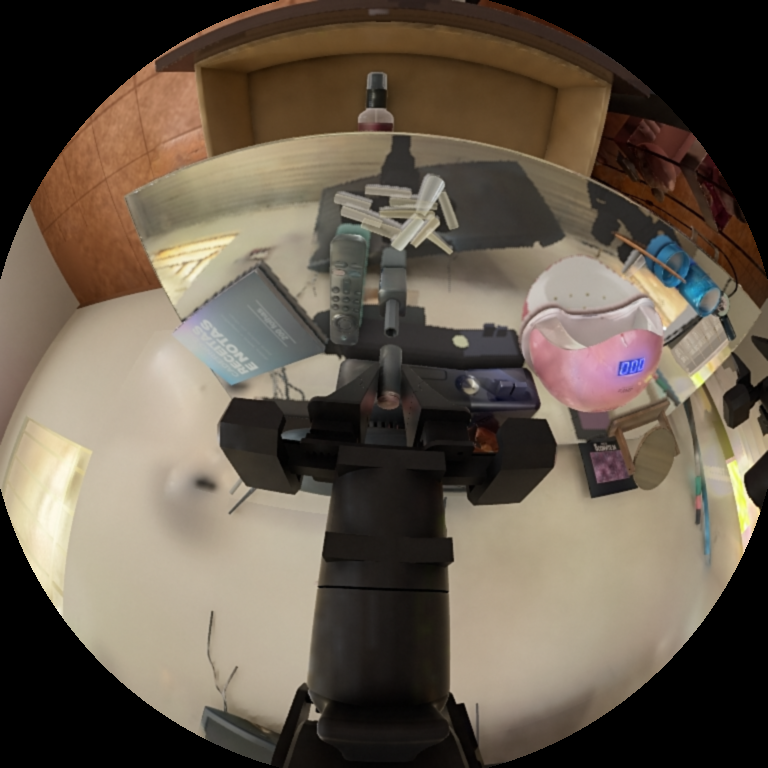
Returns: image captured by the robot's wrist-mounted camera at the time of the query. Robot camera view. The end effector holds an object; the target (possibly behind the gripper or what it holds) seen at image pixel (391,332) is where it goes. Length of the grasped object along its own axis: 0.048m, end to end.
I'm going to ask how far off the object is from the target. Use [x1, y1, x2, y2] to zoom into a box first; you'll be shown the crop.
[320, 300, 440, 420]
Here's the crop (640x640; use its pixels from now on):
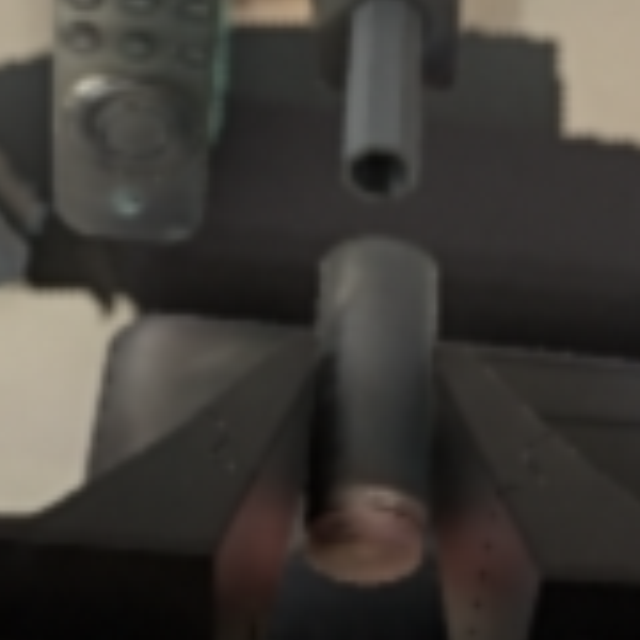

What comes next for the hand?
Swing the object's rear end 7° toward the camera, pivoting on its leading end. Move the object 1.7 mm away from the camera. Then slide it straight on.
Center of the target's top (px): (380, 173)
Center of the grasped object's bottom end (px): (379, 271)
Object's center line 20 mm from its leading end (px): (372, 386)
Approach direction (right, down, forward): [0.05, -0.81, 0.59]
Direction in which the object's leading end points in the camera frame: [0.06, -0.87, 0.49]
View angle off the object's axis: 54°
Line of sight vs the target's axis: 43°
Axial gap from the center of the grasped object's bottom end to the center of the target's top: 23.1 mm
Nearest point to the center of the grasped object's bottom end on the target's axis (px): (375, 279)
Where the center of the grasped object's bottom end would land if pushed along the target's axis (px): (383, 165)
